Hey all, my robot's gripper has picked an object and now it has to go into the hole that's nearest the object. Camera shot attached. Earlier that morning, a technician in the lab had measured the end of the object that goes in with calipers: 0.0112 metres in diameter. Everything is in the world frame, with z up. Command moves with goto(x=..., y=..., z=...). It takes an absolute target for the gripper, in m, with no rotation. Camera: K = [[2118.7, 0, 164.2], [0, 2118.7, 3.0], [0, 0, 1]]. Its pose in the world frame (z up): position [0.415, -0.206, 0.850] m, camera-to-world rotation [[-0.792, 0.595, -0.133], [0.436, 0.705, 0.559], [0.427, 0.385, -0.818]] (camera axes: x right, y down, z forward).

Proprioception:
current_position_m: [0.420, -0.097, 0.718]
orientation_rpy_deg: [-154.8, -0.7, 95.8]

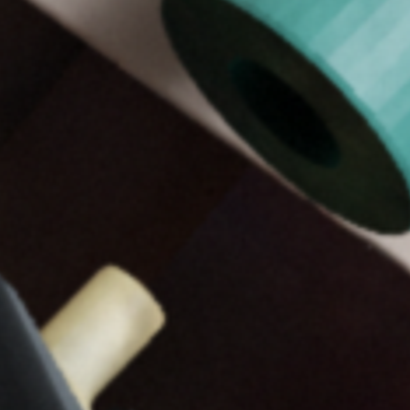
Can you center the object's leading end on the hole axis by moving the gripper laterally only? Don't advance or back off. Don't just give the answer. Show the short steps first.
Now at [0.420, -0.097, 0.718]
Move by [0.000, -0.004, 0.002]
x: 0.420 + 0.000 = 0.420
y: -0.097 - 0.004 = -0.101
z: 0.718 + 0.002 = 0.720
Answer: goto(x=0.420, y=-0.101, z=0.720)
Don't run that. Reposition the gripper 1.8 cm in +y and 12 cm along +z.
goto(x=0.420, y=-0.079, z=0.838)
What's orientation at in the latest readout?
[-154.8, -0.7, 95.8]
